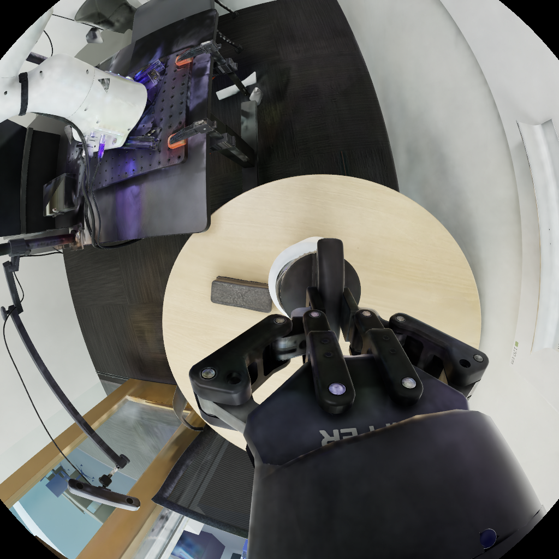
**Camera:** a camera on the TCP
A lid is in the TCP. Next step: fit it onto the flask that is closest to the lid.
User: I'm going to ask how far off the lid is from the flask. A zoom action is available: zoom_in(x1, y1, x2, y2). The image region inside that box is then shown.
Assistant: zoom_in(250, 220, 420, 390)
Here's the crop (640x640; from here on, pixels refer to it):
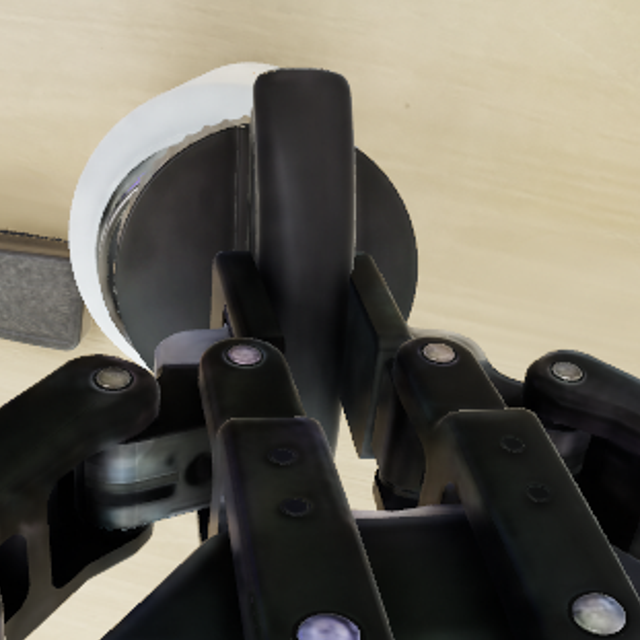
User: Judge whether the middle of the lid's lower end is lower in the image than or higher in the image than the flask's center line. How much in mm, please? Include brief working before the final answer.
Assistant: Leading end at [258, 256], flask at [211, 274]
Gap along the axis ≈ 6.0 mm
Pushed straight on, it lands at [259, 251]
Its miss has a component of 25.0 px toward the top of the picture
Scale that way ≈ 3.93 px/mm
Offset = 25.0 / 3.93 = 6.4 mm
Final answer: Higher, 6.4 mm
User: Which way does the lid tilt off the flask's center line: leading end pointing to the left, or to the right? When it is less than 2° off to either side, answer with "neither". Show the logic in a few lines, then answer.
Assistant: Leading end at [258, 256]
50 mm back along its center line: [291, 317]
If it were straight, that would be at [250, 320]
The difference has a component of 40.5 px to the right
At about 5.33 px/mm, that's 40.5 / 5.33 = 7.6 mm
Its rear end leans asin(7.6 / 50) = 9° that way, so its leading end points to the left
Final answer: Left
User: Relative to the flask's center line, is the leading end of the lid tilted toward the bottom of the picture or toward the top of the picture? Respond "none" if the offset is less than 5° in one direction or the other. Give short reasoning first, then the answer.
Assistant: Leading end at [258, 256]
50 mm back along its center line: [291, 317]
If it were straight, that would be at [250, 320]
The difference has a component of 4.3 px toward the top of the picture
At about 5.1 px/mm, that's 4.3 / 5.1 = 0.8 mm
Its rear end leans asin(0.8 / 50) = 1° that way, so its leading end points toward the bottom of the picture
Final answer: none
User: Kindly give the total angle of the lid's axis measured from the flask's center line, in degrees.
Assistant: 9°
